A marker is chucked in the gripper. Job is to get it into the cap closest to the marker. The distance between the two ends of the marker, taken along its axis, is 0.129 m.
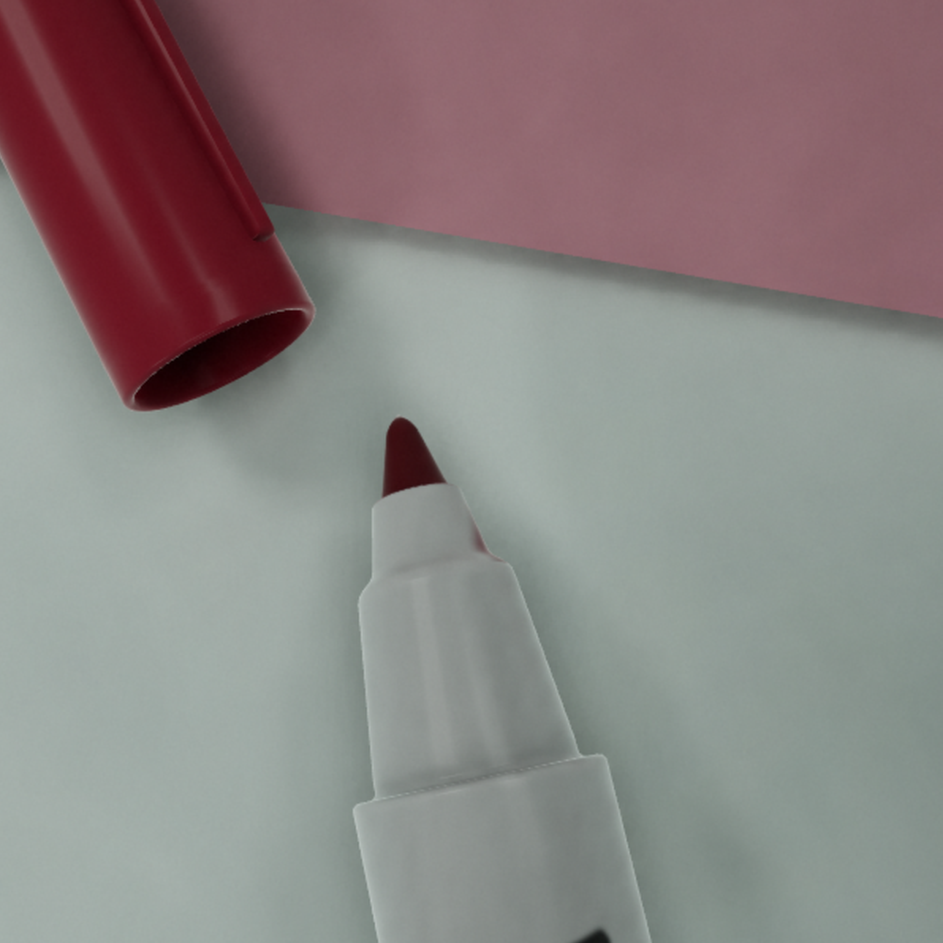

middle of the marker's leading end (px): [397, 413]
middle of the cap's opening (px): [222, 361]
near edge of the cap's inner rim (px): [205, 341]
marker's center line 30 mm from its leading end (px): [494, 858]
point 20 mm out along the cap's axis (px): [349, 605]
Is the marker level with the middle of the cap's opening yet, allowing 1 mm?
no
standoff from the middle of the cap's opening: 9.9 mm
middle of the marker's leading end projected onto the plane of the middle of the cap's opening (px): [330, 285]
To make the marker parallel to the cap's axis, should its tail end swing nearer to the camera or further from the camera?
further
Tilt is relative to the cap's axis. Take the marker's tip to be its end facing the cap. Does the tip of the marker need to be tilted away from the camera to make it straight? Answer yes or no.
no
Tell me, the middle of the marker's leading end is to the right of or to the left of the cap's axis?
right
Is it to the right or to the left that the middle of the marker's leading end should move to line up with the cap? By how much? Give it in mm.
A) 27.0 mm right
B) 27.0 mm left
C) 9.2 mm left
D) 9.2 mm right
C
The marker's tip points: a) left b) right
b
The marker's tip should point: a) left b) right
a
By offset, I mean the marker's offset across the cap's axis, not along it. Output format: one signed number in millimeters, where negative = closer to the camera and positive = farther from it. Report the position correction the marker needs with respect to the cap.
4.6
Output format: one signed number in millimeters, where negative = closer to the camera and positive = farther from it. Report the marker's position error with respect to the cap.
-4.6
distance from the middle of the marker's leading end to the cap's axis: 10.3 mm
